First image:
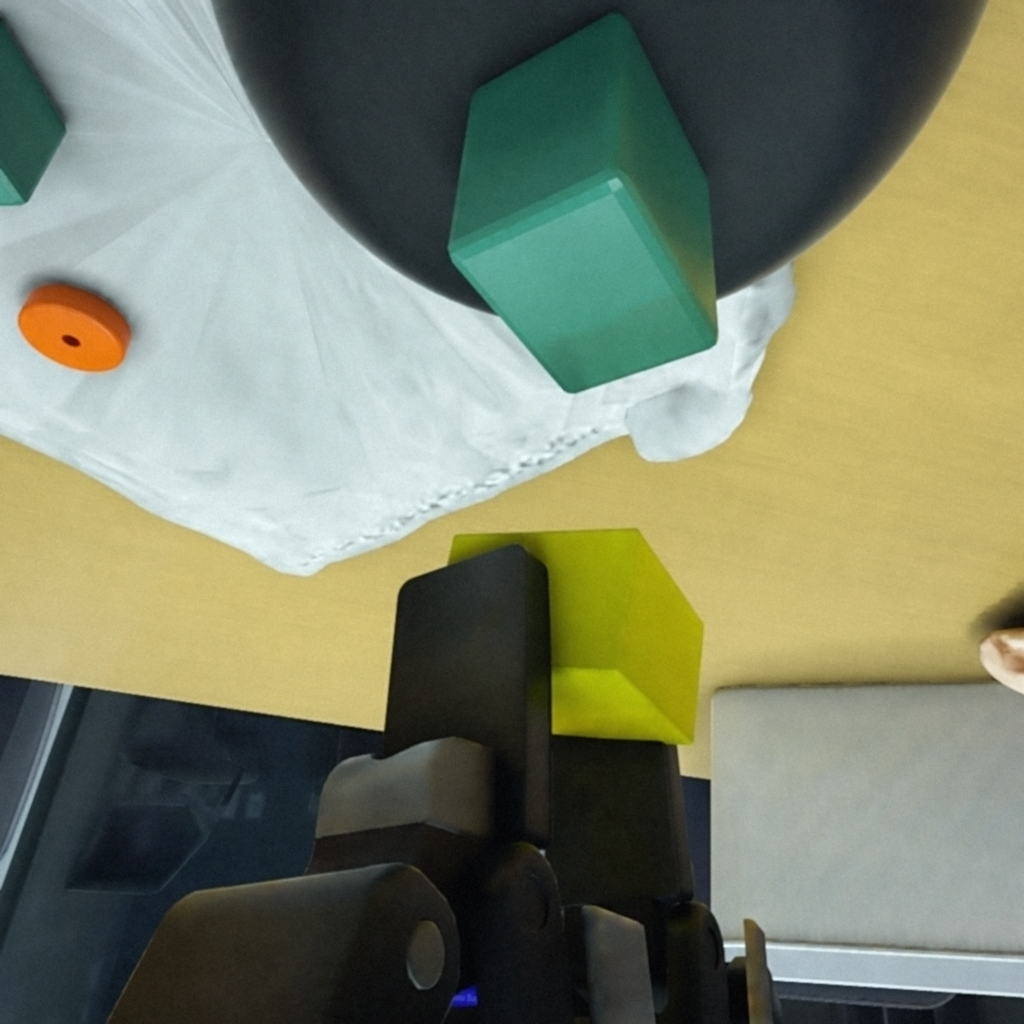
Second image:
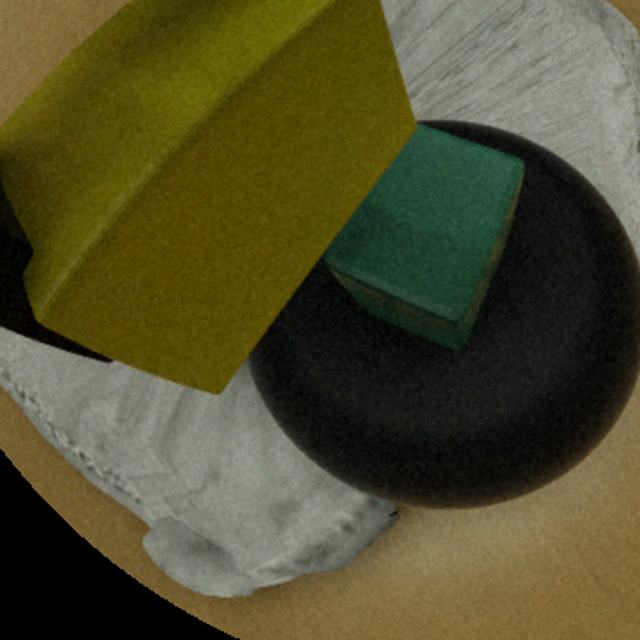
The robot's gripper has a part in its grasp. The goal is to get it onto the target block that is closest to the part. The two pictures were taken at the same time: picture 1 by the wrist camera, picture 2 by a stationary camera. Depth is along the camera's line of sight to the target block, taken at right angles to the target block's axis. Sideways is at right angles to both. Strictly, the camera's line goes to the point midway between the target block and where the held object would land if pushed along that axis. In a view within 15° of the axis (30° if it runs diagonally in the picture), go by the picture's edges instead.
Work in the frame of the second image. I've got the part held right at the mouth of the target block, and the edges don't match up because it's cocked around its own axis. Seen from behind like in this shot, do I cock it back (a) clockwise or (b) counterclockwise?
b
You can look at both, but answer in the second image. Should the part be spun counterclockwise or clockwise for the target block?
Counterclockwise
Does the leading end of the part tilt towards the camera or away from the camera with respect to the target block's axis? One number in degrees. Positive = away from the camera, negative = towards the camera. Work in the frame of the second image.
-6
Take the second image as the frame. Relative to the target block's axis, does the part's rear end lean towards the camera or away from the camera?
away
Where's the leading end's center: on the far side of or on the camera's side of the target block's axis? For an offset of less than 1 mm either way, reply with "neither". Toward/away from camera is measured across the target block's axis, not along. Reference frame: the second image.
camera's side
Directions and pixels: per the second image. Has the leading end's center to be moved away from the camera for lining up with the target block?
yes
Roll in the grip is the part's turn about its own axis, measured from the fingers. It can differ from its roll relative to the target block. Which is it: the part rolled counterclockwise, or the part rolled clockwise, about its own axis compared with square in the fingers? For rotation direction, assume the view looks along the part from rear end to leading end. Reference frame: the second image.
clockwise
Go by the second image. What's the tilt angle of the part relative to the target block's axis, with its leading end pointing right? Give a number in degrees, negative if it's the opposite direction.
+5
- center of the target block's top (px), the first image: (588, 306)
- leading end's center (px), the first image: (585, 580)
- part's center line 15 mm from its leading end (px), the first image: (571, 672)
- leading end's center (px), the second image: (236, 193)
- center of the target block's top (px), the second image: (427, 207)
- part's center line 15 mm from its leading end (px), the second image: (162, 102)
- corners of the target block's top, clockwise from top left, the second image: (406, 116), (526, 157), (459, 323), (317, 258)
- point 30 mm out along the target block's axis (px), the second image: (414, 107)
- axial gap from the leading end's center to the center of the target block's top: 33.9 mm
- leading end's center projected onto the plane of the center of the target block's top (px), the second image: (318, 283)
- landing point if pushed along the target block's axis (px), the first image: (591, 410)
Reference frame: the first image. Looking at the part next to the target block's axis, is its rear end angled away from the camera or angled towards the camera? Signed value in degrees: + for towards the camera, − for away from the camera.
-4
